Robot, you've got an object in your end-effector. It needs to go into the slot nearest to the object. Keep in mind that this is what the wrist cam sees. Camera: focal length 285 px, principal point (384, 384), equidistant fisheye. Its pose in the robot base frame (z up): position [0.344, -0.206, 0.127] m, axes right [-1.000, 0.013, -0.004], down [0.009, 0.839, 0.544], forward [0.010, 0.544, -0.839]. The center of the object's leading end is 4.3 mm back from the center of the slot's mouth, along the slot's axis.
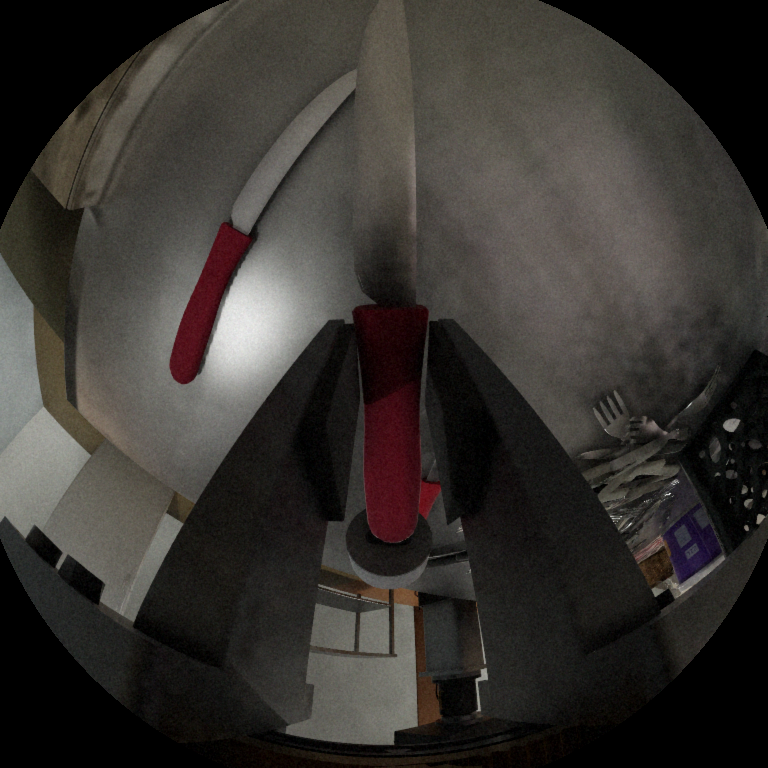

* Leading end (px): (392, 538)
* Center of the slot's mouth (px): (389, 537)
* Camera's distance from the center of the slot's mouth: 13.9 cm
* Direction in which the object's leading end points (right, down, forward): [0.02, 0.87, 0.50]
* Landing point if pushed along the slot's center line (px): (392, 542)
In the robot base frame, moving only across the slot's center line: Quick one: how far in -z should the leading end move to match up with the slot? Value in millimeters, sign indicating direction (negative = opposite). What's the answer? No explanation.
2.7
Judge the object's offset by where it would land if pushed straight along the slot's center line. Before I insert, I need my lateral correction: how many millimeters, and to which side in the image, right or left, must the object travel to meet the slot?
1.5 mm, left
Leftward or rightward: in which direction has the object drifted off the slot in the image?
Rightward
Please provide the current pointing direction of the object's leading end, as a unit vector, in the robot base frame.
[-0.01, 1.00, 0.05]
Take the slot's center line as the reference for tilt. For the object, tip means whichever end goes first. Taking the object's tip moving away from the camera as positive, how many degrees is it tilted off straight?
-3°
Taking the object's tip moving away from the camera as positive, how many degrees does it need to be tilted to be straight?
3°
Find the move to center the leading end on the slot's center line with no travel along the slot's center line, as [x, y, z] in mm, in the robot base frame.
[1.5, 0.0, -2.7]
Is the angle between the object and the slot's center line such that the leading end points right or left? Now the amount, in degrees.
0°
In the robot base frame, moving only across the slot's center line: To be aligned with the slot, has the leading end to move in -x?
No
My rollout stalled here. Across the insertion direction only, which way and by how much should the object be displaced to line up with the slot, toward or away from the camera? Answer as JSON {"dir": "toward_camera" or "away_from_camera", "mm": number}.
{"dir": "away_from_camera", "mm": 2.7}
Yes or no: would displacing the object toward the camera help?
No
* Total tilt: 3°
